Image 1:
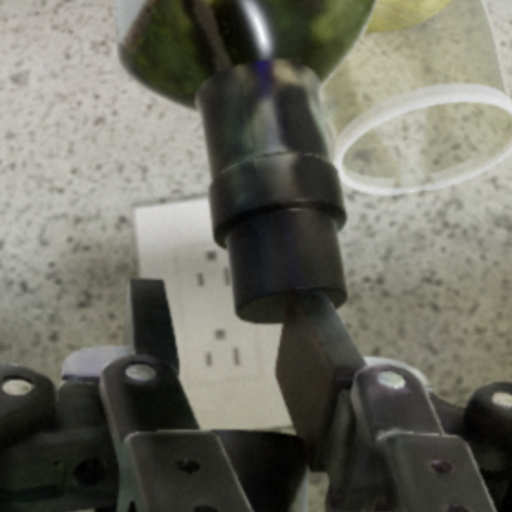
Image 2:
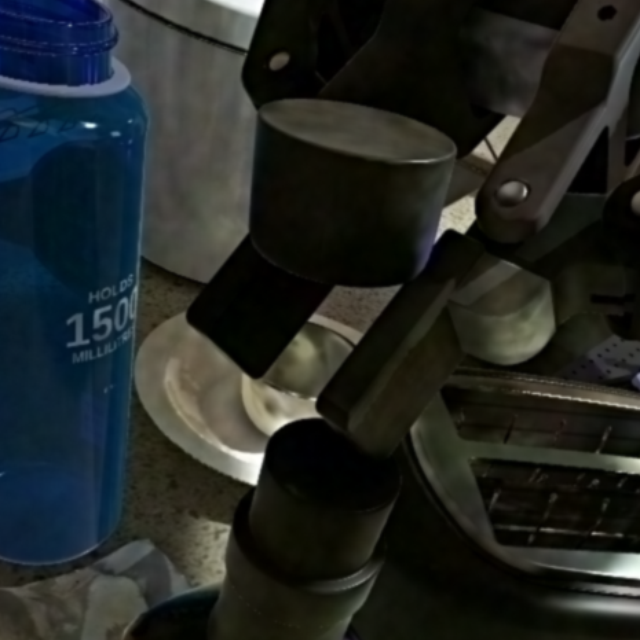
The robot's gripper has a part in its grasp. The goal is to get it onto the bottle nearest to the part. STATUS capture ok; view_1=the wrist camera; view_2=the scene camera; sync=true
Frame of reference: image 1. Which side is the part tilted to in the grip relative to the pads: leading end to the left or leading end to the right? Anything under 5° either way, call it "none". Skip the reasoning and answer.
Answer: none
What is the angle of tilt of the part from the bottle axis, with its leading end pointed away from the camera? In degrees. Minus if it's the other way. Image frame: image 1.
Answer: 0
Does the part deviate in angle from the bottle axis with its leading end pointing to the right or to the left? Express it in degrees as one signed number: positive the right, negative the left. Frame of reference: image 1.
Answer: 7
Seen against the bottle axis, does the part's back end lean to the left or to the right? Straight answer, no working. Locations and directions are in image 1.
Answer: Left
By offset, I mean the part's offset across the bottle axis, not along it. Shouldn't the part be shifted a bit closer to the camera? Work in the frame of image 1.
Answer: No
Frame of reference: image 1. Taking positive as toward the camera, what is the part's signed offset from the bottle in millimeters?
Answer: +14.3 mm
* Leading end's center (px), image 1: (228, 440)
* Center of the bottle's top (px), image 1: (291, 307)
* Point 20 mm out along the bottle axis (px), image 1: (304, 399)
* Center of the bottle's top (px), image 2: (335, 461)
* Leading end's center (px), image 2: (338, 249)
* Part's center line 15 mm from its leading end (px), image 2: (354, 154)
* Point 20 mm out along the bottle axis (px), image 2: (367, 369)
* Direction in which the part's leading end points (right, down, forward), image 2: [-0.16, 0.75, 0.64]
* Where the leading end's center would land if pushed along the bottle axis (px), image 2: (301, 386)
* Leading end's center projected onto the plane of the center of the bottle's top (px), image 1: (213, 297)
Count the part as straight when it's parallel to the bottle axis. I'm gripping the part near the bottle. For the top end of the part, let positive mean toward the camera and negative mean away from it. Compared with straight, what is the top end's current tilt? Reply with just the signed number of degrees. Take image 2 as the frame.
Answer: -2
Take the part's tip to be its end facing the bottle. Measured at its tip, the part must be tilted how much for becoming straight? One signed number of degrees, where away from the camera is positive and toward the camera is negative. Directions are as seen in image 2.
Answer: +2°
